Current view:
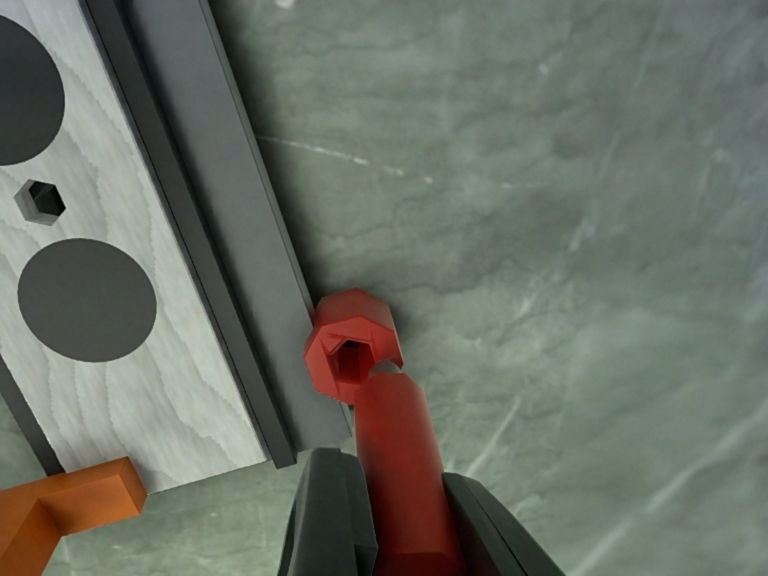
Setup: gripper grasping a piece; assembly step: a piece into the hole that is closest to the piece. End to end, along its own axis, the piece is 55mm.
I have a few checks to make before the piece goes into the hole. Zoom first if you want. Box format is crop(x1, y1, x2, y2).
crop(290, 350, 450, 510)
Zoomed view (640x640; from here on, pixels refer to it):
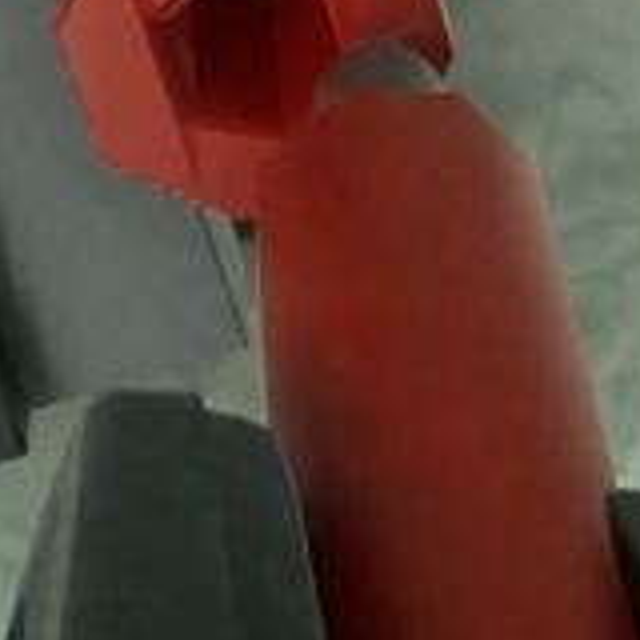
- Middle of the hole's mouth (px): [257, 46]
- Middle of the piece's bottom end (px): [374, 71]
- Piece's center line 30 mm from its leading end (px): [429, 450]
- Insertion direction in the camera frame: [-0.08, -0.35, 0.93]
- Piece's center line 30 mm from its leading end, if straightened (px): [440, 443]
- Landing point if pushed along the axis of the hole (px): [371, 51]
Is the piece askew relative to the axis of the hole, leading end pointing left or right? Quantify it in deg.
Right, 0.8°
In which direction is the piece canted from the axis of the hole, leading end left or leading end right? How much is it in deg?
Right, 0.8°
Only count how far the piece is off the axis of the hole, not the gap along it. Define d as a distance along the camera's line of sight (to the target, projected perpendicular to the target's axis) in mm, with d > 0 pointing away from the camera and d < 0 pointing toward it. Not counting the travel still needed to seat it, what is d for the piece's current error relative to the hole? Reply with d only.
1.1
